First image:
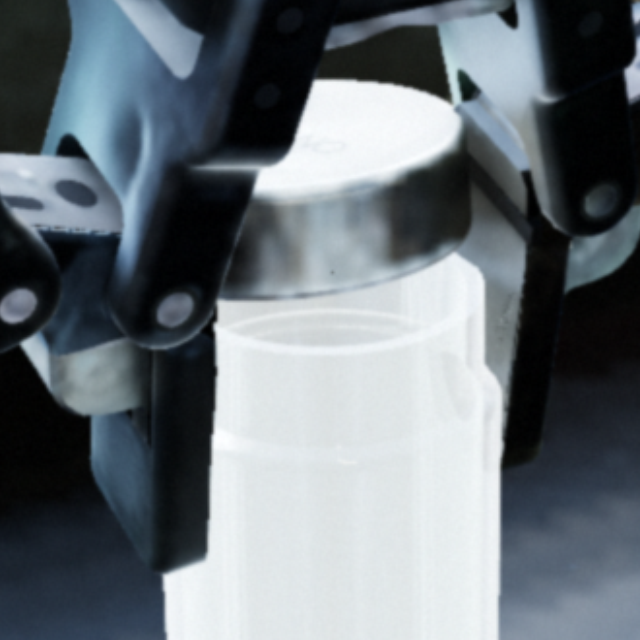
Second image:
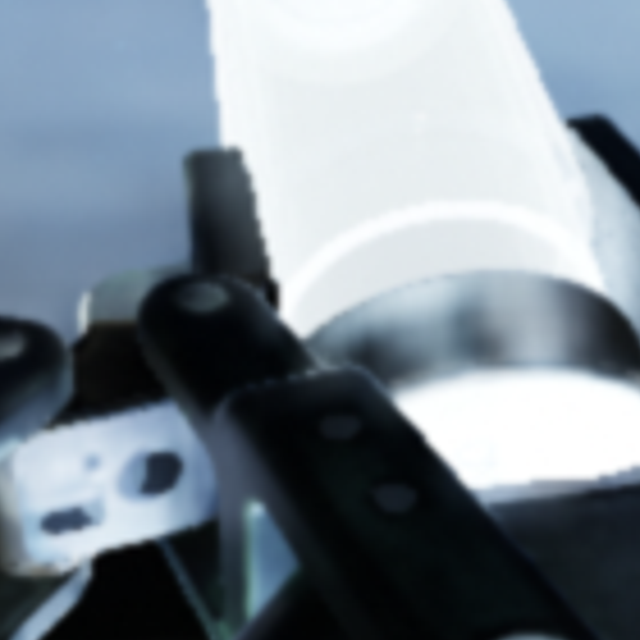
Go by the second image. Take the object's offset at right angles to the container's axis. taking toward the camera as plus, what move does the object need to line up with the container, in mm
+6.5 mm

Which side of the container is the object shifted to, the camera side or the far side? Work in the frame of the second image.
The far side, 6.5 mm.

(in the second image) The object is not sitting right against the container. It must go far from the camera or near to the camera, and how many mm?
Near to the camera, by 6.5 mm.

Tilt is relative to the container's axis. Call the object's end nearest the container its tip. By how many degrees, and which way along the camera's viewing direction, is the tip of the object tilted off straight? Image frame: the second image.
6.0° toward the camera

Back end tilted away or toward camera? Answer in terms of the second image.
away
